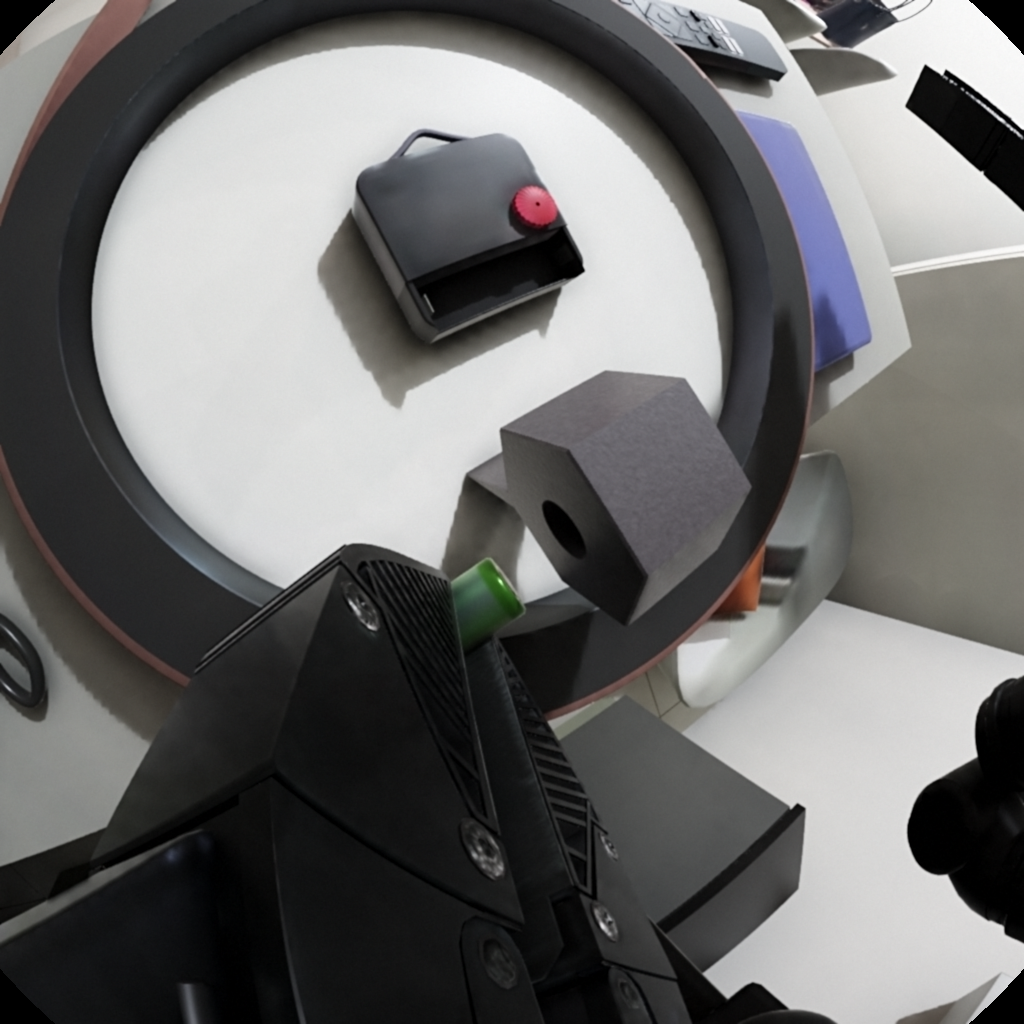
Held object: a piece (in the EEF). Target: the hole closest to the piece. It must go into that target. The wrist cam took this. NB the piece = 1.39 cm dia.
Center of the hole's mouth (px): (563, 530)
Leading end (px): (509, 583)
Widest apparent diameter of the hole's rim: 70 px
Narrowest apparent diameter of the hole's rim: 24 px
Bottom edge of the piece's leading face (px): (528, 610)
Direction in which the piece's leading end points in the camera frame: [0.82, -0.57, 0.03]
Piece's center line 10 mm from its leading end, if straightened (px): (469, 610)
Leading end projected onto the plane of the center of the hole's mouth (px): (566, 543)
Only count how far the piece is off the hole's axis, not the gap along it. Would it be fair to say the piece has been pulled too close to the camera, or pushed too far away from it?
pushed
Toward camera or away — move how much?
3.0 mm toward the camera.
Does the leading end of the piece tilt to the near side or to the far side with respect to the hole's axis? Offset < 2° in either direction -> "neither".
Near side
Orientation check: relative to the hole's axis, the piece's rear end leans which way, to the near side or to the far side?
Far side
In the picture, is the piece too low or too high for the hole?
It's too low in the picture.
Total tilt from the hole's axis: 14°
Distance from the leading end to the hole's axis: 4.0 mm
